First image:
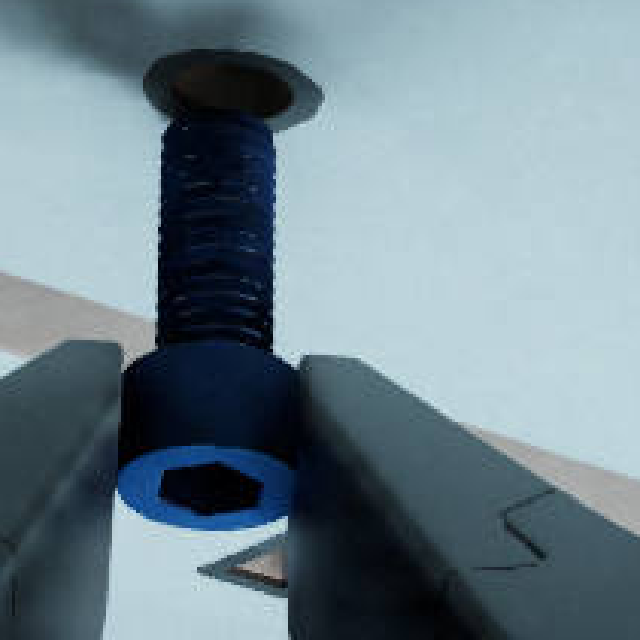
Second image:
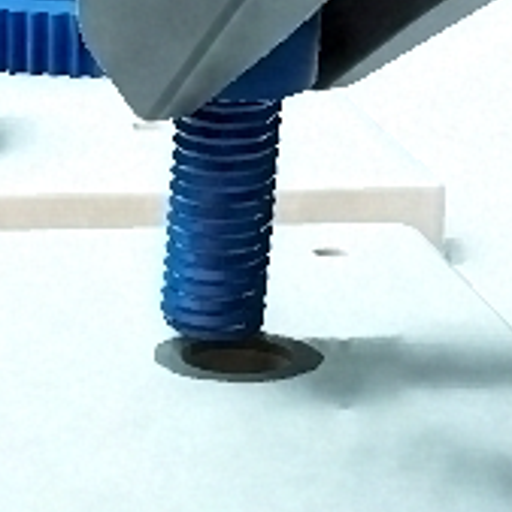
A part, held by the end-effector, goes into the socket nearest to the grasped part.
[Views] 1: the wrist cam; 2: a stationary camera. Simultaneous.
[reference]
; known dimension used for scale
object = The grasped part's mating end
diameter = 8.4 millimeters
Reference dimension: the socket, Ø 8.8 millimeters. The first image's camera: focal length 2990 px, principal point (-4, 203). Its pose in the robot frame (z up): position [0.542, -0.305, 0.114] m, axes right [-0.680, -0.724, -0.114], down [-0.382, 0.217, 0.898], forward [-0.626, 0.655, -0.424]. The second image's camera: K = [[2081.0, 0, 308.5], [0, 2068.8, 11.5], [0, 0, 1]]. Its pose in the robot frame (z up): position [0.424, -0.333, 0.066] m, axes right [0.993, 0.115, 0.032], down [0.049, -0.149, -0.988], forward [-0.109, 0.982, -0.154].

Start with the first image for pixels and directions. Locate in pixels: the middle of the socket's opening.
(231, 92)
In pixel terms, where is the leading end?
(219, 139)
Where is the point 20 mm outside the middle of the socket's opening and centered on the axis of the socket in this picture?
(207, 353)
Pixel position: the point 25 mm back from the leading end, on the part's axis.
(209, 450)
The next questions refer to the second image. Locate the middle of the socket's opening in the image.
(237, 355)
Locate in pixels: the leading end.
(212, 319)
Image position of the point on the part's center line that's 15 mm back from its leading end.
(223, 140)
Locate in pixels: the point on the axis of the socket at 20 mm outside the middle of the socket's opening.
(244, 102)
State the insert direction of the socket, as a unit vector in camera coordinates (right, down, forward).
[-0.03, 0.99, 0.15]
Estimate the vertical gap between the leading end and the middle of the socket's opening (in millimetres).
2 mm
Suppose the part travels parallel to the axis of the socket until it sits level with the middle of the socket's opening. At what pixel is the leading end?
(211, 341)
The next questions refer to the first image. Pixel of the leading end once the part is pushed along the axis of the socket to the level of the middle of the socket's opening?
(221, 117)
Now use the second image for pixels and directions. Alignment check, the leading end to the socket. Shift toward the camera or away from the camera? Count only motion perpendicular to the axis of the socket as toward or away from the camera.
Toward
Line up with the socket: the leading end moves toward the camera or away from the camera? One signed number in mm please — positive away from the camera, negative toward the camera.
-3
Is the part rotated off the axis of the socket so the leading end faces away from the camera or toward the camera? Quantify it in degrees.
Away, 7.2°
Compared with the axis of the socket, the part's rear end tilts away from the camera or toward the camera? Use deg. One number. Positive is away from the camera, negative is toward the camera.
-7.2
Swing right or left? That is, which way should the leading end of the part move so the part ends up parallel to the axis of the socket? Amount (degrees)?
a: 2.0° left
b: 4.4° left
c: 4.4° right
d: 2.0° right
d
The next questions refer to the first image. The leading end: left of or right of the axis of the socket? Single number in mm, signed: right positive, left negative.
-1
